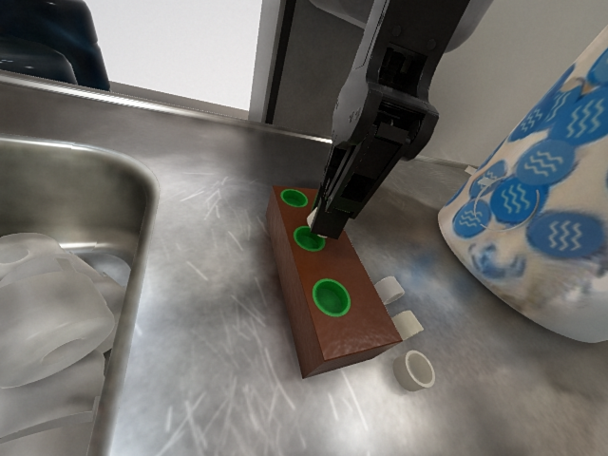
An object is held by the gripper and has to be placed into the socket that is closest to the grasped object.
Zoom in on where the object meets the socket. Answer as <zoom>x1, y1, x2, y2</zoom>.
<zoom>270, 180, 370, 280</zoom>
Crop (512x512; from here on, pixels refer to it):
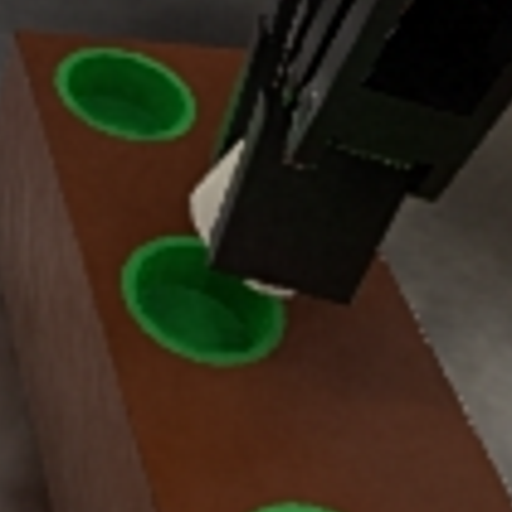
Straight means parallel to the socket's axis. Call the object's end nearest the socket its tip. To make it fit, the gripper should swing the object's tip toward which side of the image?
Right
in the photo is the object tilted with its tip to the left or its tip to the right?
left
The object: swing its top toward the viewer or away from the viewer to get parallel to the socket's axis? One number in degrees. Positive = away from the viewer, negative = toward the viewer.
-14
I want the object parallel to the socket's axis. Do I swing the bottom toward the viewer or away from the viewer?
Away
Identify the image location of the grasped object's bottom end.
[243, 244]
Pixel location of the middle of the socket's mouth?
[204, 297]
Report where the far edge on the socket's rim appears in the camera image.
[225, 254]
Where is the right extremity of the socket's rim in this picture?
[271, 329]
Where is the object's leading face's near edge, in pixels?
[233, 278]
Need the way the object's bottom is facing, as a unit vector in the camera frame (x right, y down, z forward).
[-0.61, 0.65, 0.45]
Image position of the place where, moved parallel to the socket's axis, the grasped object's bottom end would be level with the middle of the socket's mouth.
[221, 289]
